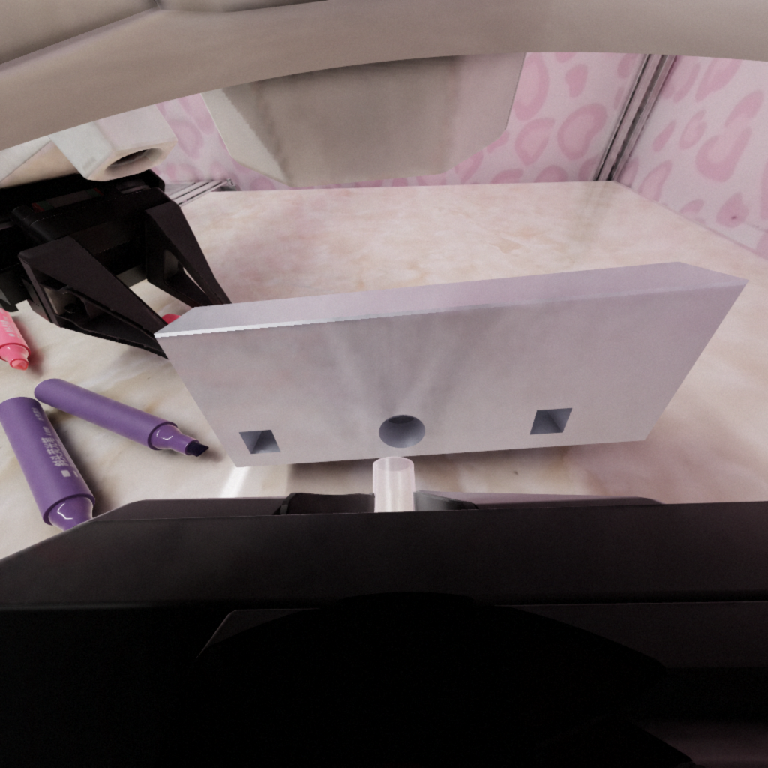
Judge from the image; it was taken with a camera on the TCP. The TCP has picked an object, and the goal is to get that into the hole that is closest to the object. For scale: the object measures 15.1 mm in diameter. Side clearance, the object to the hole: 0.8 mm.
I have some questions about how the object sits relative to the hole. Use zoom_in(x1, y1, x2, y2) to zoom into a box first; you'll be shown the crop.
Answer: zoom_in(320, 380, 460, 520)
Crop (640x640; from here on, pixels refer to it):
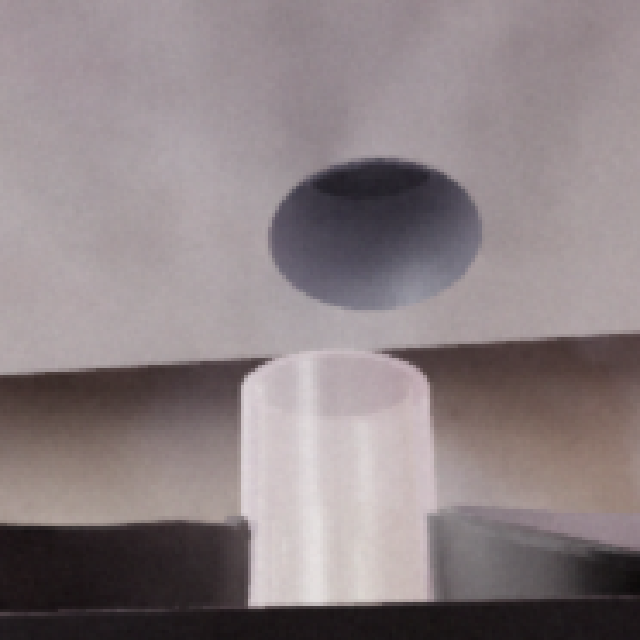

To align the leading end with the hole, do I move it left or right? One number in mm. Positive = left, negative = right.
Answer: -4.0

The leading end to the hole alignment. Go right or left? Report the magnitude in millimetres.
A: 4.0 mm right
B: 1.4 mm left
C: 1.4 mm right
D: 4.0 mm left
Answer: A

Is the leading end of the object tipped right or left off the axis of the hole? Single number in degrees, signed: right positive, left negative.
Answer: 1

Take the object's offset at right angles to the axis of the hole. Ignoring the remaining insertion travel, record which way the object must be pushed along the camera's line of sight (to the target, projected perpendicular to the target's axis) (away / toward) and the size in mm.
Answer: Toward, 11.6 mm

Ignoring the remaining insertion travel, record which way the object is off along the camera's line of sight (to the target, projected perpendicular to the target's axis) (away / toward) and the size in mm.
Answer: Away, 11.6 mm

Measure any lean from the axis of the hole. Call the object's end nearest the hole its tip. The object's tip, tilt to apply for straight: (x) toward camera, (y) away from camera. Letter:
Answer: y

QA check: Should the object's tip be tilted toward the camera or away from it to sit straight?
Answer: The tip should be tilted 16° away from the camera.
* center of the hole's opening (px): x=375, y=238
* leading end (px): x=334, y=388
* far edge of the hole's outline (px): x=378, y=310
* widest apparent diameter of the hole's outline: 213 px
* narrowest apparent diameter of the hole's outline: 151 px
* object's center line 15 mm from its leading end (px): x=340, y=584
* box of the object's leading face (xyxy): [241, 348, 428, 423]
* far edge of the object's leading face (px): x=338, y=423
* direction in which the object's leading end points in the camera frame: [-0.01, -0.78, 0.62]
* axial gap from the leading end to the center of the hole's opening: 5.1 mm
